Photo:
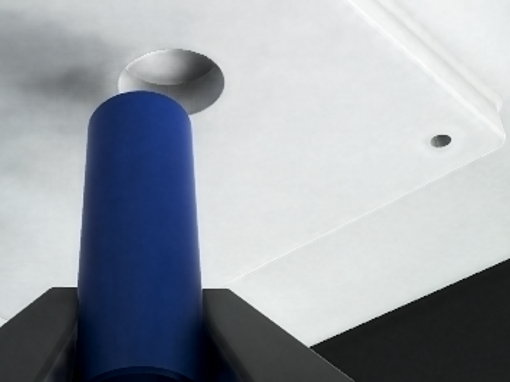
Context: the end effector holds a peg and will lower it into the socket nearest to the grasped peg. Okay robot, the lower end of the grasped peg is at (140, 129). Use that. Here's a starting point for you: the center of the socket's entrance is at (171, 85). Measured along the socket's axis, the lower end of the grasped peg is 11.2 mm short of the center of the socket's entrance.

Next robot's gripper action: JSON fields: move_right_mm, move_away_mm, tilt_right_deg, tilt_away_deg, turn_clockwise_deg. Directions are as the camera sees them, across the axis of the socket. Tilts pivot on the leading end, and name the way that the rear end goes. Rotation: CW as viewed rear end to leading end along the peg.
{"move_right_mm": 5.2, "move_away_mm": 2.9, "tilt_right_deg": 0, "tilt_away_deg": 11, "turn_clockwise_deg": 0}
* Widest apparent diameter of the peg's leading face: 104 px
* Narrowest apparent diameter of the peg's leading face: 79 px
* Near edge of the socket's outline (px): (171, 49)
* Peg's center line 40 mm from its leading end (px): (139, 347)
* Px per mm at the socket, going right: 6.1
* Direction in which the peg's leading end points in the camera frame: [-0.04, -0.53, 0.84]
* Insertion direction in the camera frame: [-0.05, -0.68, 0.73]
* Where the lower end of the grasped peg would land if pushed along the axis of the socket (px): (139, 74)
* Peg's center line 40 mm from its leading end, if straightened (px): (143, 381)
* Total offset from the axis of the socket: 6.0 mm
